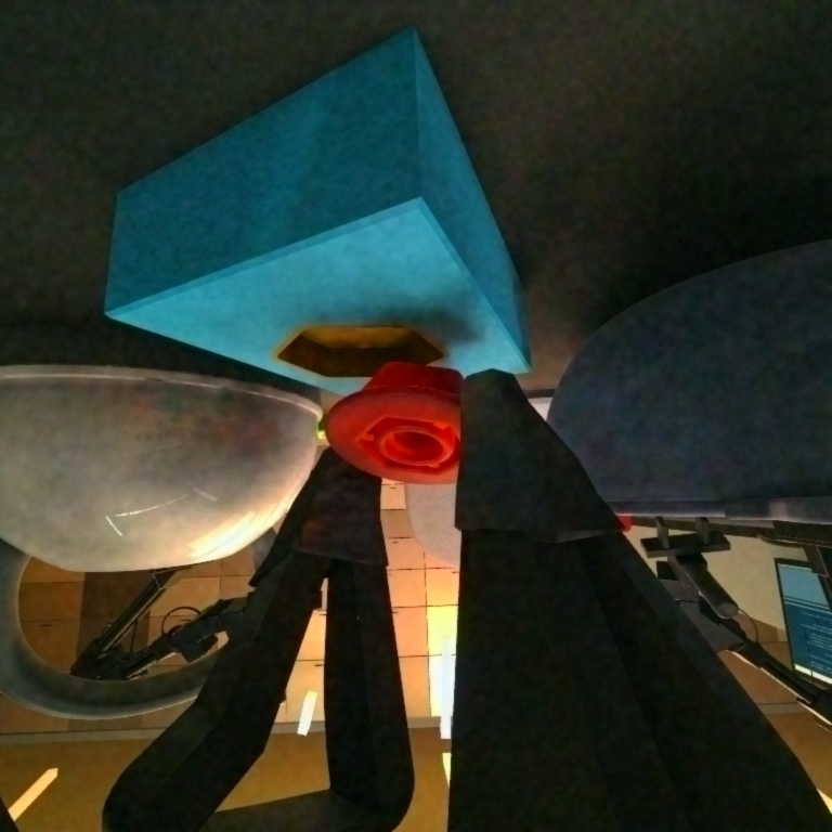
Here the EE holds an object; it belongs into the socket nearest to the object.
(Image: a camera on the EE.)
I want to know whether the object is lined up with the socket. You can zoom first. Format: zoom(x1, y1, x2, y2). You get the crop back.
zoom(130, 180, 600, 650)
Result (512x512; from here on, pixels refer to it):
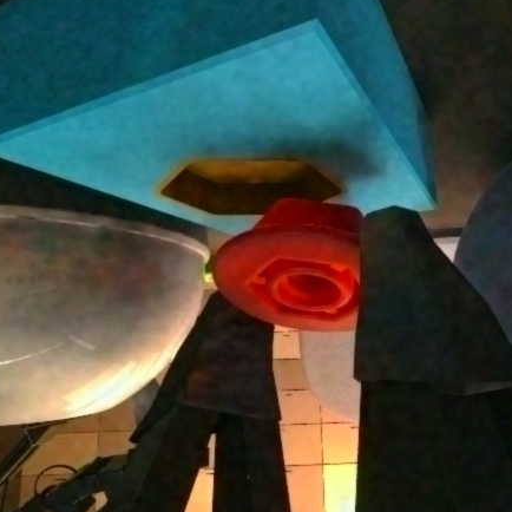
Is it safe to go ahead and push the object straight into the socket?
No. Swing the object's rear end 10° right and 23° away from the camera, pivoting on its leading end. Shift the object 12.0 mm left and 7.4 mm towards the camera. Then push it straight in.
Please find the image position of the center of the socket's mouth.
(252, 192)
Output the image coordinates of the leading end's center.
(315, 239)
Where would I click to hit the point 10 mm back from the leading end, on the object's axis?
(309, 281)
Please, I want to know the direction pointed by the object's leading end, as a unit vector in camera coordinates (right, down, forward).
[0.11, -0.82, 0.56]
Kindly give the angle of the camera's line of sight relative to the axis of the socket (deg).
71
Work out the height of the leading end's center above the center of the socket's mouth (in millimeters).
7.7
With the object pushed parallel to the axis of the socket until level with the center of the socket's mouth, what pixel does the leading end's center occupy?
(314, 203)
